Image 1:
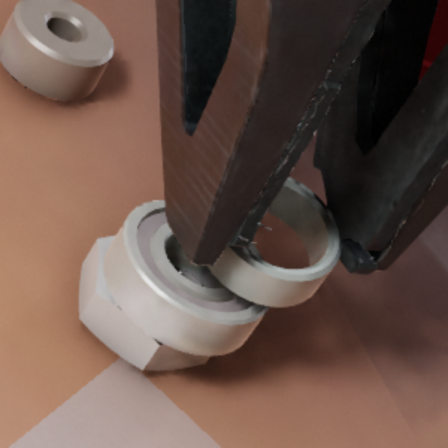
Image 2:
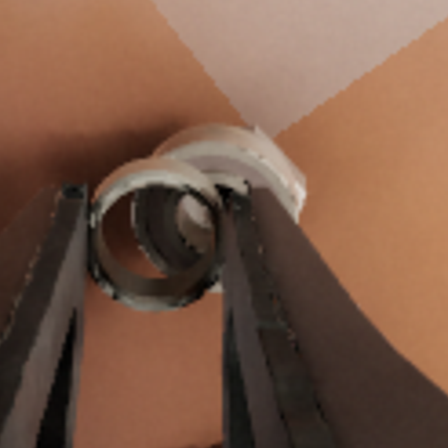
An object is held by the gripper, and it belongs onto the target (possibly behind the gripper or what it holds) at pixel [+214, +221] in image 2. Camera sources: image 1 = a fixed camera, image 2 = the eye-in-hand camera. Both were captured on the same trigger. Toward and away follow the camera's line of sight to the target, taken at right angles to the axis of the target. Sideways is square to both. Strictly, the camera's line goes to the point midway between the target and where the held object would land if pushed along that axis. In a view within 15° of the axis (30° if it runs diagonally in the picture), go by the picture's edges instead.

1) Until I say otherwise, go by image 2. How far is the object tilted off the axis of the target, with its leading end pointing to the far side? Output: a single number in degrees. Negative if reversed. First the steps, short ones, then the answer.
If it were straight, the object would be seen about 28° from end-on
It's seen about 20° from end-on
Its tail end leans 28 - 20 = 8° to the near side, so its leading end points to the far side
Answer: 8

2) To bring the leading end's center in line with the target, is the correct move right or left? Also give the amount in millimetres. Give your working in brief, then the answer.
Leading end at (157, 223), target at (214, 221)
Gap along the axis ≈ 2.7 mm
Pushed straight on, it lands at (159, 213)
Its miss has a component of 54.6 px left
Scale that way ≈ 7.78 px/mm
Offset = 54.6 / 7.78 = 7.0 mm
Answer: right, 7.0 mm

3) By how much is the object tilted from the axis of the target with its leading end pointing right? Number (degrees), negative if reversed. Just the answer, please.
-4
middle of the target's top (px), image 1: (200, 257)
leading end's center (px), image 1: (257, 252)
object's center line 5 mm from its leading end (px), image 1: (273, 230)
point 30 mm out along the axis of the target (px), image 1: (308, 87)
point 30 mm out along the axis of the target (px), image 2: (193, 370)
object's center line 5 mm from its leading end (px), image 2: (155, 237)
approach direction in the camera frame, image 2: [0.12, -0.25, 0.96]
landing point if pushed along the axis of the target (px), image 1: (248, 266)
